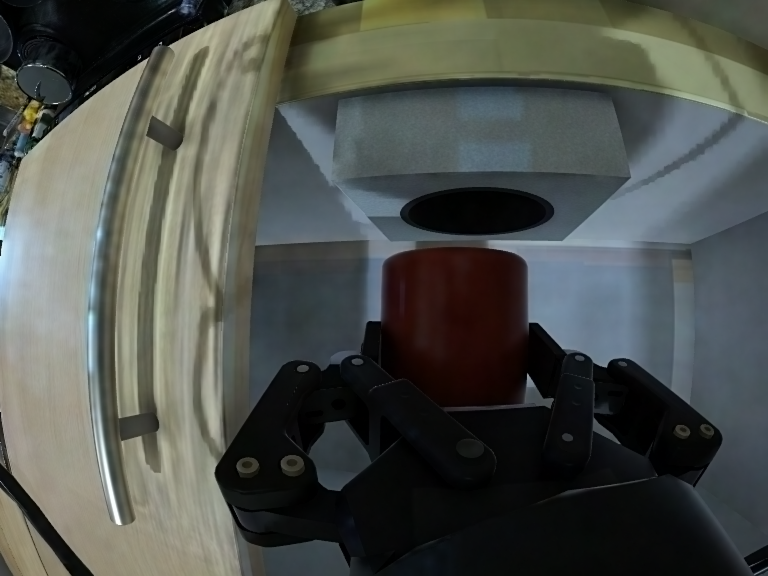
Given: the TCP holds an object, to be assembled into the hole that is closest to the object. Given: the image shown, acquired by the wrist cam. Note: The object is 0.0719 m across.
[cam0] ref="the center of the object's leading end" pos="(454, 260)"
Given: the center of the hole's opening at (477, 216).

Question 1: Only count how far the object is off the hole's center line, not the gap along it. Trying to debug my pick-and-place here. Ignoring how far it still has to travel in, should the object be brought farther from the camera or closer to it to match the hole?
Farther

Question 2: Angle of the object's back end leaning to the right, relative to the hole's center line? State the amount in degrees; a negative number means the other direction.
0

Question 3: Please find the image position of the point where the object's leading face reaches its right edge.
(523, 259)

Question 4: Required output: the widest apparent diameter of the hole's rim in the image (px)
138

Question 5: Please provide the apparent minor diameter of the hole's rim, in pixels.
43

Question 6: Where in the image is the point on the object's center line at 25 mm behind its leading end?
(454, 311)

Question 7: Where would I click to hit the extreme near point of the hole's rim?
(479, 190)

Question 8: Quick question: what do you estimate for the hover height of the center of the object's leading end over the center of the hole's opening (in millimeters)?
24.9

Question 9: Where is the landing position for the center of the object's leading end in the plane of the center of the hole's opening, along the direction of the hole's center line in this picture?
(454, 212)
